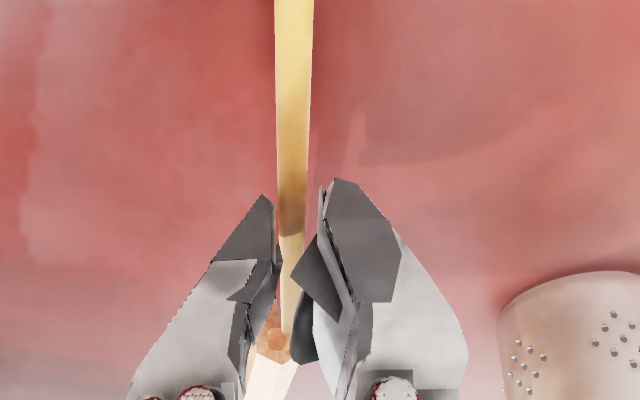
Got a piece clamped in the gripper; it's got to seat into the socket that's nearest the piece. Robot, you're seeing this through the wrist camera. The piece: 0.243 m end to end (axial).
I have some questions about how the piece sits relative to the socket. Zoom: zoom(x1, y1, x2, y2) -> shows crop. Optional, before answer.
zoom(250, 260, 350, 360)
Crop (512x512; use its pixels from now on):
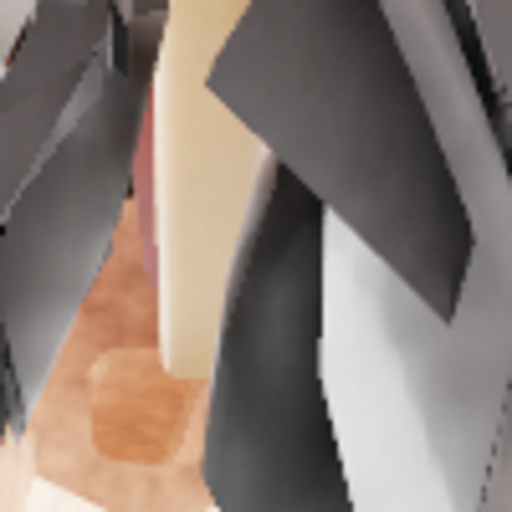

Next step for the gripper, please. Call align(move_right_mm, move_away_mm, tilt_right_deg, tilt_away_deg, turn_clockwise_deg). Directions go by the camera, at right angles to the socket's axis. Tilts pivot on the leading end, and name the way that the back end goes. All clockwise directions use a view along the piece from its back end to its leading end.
align(-2.2, -4.7, 6, 8, 0)

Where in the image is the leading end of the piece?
(209,337)

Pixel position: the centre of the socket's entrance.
(150,405)

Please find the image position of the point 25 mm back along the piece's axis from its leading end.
(210,201)

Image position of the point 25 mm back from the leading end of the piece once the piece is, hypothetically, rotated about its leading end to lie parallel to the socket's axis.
(270,165)

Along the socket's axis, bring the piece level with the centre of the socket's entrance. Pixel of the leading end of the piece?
(202,356)

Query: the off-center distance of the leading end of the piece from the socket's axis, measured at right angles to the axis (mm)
5
